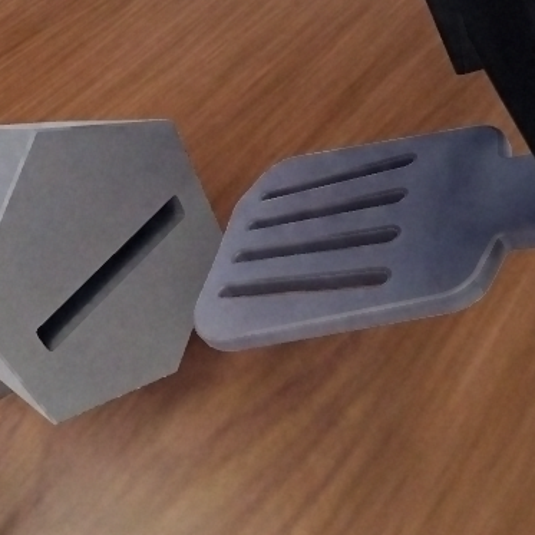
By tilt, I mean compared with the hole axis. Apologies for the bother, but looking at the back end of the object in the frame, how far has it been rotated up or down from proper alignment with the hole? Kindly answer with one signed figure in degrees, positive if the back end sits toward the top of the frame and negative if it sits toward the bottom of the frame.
+18°

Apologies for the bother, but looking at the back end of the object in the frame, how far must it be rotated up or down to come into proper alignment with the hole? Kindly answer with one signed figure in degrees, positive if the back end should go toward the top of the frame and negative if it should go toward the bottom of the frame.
-18°

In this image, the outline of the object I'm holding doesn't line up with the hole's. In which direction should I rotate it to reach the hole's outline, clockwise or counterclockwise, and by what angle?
Clockwise, 8°.

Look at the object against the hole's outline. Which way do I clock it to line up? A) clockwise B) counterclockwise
A

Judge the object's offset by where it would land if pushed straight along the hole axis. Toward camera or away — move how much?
1.7 mm toward the camera.

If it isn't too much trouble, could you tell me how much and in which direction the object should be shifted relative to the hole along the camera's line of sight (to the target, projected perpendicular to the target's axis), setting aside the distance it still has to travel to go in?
1.7 mm toward the camera

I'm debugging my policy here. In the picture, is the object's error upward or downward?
Upward

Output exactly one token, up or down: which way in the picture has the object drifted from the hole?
up
